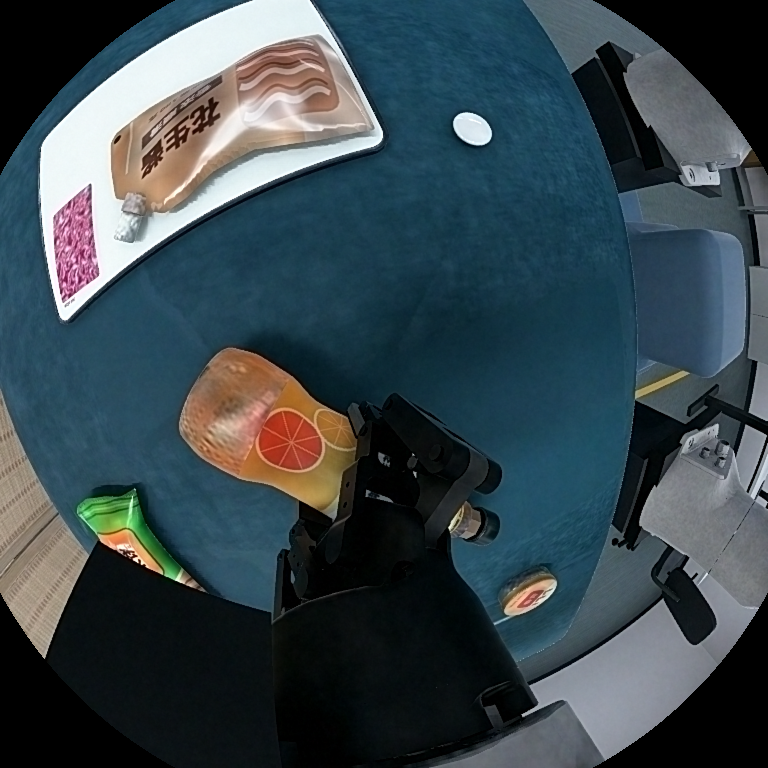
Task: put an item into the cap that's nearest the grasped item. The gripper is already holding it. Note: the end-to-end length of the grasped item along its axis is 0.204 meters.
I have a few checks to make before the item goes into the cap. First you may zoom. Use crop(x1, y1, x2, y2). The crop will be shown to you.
crop(420, 480, 520, 580)
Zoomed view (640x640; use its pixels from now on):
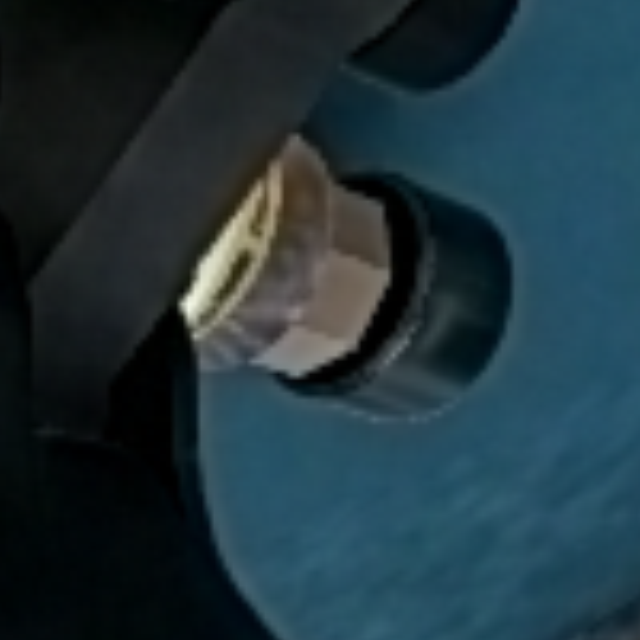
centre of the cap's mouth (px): (336, 280)
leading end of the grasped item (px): (317, 279)
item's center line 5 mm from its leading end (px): (288, 268)
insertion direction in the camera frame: [0.83, 0.50, 0.26]
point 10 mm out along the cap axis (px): (279, 258)
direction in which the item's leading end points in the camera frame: [0.82, 0.50, 0.26]
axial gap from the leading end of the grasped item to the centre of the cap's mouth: 4.7 mm
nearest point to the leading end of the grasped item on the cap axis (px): (310, 270)
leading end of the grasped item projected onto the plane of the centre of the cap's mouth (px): (344, 289)
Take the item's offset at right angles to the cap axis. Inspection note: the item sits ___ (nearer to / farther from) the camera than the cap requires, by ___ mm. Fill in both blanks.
Nearer to, 1.9 mm
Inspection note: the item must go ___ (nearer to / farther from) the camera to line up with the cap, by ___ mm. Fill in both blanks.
Farther from, 1.9 mm
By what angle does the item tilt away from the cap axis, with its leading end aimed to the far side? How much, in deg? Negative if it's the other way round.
0
